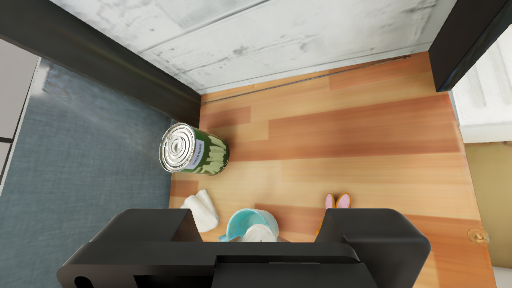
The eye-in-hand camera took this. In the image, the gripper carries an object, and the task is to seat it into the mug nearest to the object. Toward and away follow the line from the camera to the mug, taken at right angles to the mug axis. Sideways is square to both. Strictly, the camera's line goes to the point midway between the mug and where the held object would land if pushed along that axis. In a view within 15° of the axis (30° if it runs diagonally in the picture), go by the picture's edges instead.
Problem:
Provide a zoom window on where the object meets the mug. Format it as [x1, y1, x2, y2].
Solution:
[190, 148, 330, 288]
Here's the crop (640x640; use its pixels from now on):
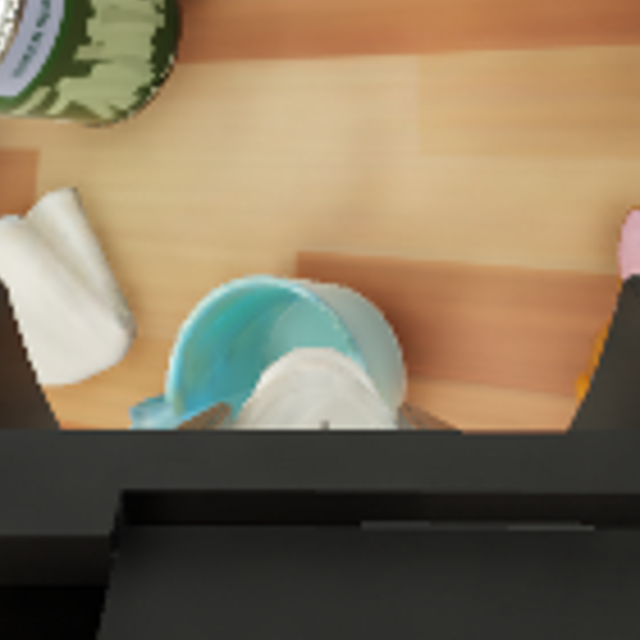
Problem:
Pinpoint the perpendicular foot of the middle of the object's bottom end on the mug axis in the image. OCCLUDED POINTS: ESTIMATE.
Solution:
[231, 416]
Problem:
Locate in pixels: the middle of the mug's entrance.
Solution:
[262, 401]
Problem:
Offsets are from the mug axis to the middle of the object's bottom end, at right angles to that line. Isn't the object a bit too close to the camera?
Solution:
Yes
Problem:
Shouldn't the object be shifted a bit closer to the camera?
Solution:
No
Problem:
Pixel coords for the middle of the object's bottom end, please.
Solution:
[315, 419]
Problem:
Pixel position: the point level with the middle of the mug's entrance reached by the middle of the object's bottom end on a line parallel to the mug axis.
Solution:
[342, 403]
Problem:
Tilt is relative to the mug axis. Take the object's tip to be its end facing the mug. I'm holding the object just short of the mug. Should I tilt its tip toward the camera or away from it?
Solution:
Toward the camera.
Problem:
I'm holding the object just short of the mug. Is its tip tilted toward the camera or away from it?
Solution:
Away from the camera.
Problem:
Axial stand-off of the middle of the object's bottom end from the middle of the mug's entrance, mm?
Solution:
14.8 mm
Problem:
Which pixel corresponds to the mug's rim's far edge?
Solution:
[179, 445]
